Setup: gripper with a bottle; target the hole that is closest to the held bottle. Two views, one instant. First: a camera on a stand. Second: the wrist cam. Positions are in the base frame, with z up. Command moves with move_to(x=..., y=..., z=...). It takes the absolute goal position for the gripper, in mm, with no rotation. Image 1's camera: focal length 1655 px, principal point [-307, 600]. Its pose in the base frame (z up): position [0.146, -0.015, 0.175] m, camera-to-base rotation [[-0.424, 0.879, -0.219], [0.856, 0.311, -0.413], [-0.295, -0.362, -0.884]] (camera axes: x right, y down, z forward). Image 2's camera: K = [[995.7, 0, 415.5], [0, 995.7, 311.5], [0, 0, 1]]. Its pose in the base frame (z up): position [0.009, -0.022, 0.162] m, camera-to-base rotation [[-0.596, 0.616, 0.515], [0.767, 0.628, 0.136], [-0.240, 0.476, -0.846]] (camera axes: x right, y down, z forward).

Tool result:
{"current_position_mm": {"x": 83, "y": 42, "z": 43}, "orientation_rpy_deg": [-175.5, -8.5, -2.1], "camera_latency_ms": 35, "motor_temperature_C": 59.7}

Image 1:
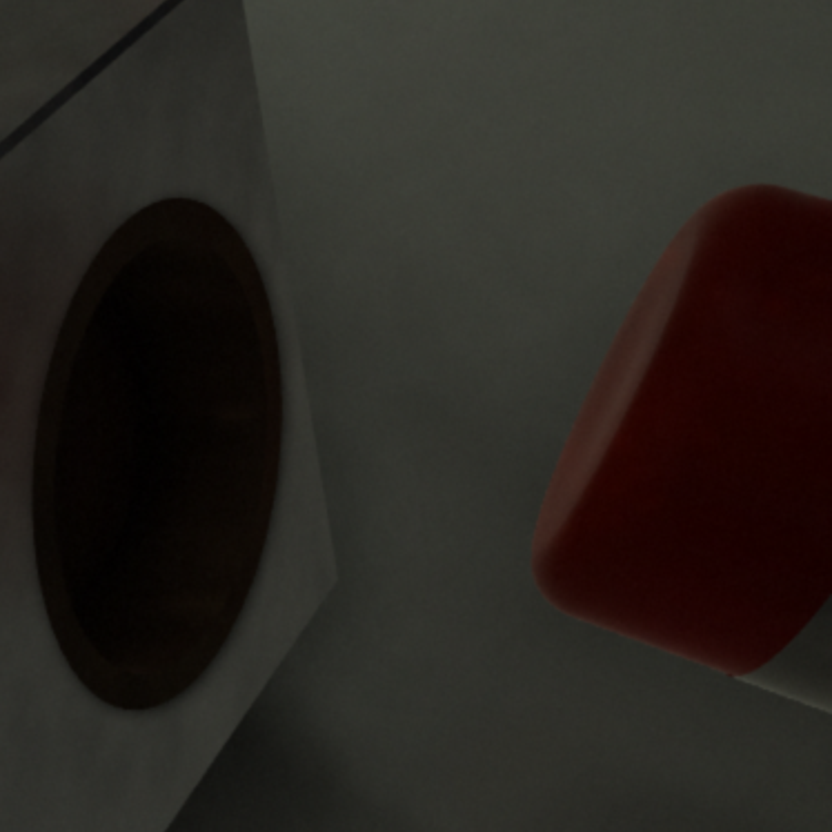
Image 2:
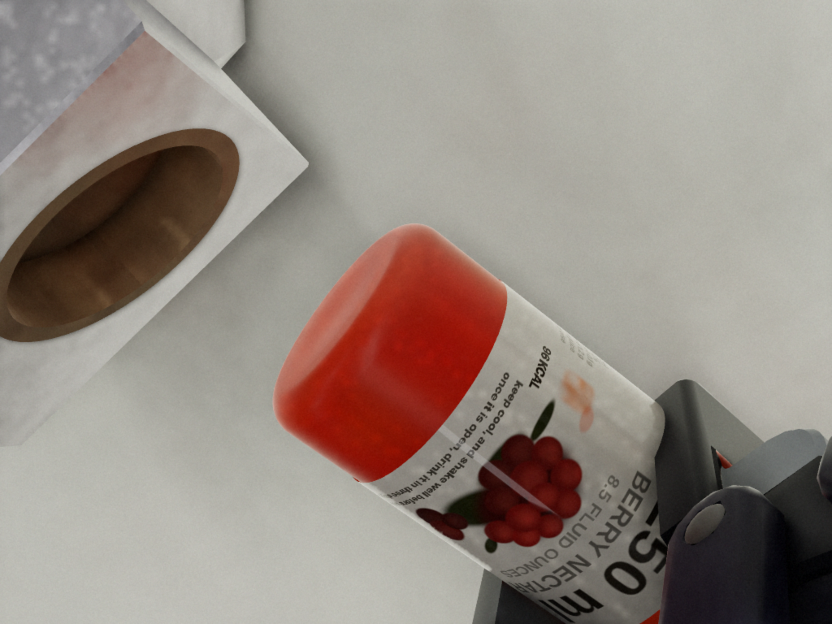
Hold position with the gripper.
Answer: move_to(x=83, y=42, z=43)
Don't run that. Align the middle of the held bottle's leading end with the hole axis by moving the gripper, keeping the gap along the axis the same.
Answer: move_to(x=95, y=40, z=50)
